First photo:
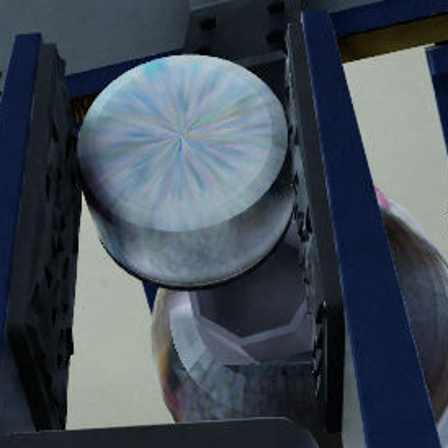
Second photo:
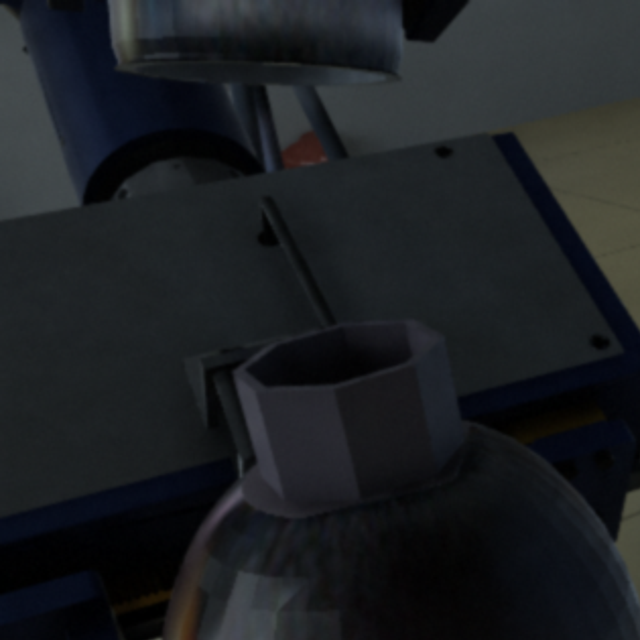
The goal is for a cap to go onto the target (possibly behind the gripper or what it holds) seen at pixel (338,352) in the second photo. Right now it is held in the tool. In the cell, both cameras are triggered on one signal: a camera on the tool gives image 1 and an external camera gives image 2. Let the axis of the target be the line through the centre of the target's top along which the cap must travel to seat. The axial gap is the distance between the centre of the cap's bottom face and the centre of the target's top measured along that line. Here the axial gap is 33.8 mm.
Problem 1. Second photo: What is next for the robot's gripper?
Swing the cap's top 10° left and 10° towards the camera, pivoting on its bottom. Shift the cap 1 mm right and 2 mm towards the camera. Then guide it straight on.
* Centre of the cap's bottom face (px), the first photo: (192, 199)
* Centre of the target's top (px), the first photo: (251, 274)
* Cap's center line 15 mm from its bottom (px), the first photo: (182, 148)
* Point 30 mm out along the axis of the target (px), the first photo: (206, 220)
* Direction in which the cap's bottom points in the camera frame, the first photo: [0.10, 0.52, 0.85]
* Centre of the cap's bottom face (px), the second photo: (263, 74)
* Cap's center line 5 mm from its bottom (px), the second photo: (260, 29)
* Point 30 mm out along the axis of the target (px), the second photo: (282, 109)
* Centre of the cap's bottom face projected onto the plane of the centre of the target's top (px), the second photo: (326, 349)
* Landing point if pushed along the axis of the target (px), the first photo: (245, 263)

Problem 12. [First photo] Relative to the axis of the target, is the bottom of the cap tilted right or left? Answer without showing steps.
Left

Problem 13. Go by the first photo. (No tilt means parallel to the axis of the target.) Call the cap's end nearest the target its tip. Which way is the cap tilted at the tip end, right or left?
Left
